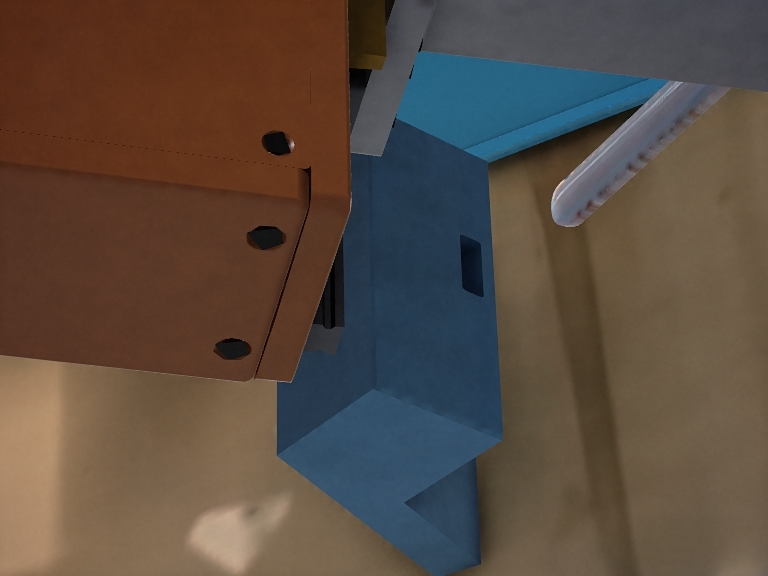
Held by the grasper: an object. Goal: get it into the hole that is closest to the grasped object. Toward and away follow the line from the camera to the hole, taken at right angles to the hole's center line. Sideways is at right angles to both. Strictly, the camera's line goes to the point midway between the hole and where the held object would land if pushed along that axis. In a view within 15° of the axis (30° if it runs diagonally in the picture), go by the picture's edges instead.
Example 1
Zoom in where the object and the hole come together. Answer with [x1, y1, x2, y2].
[440, 150, 730, 440]
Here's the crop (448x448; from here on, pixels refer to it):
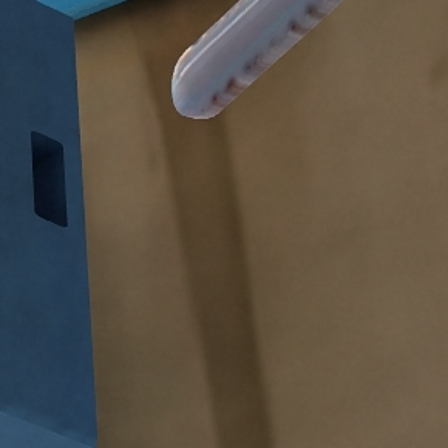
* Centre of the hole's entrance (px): (49, 178)
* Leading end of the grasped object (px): (177, 101)
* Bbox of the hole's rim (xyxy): [30, 128, 67, 229]
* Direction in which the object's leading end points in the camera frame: [-0.54, 0.52, 0.66]
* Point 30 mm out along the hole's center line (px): (207, 65)
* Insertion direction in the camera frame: [-0.62, 0.45, 0.64]
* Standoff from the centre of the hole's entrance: 22.9 mm
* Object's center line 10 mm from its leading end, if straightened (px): (232, 62)
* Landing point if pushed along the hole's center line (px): (57, 186)
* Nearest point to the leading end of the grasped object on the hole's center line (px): (168, 93)
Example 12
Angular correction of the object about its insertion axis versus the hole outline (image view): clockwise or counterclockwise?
clockwise
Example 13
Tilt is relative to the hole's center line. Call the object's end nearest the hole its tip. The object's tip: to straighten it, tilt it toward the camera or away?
Toward, by 2°.
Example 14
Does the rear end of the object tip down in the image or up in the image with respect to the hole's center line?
Up
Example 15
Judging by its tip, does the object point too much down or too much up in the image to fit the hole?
down
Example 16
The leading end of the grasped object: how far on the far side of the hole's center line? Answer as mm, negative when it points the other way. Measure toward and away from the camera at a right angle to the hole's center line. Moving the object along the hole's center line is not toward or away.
0.6
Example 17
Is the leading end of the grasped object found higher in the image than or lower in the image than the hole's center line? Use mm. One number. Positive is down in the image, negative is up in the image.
1.4
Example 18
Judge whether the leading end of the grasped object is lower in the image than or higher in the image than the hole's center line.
Lower
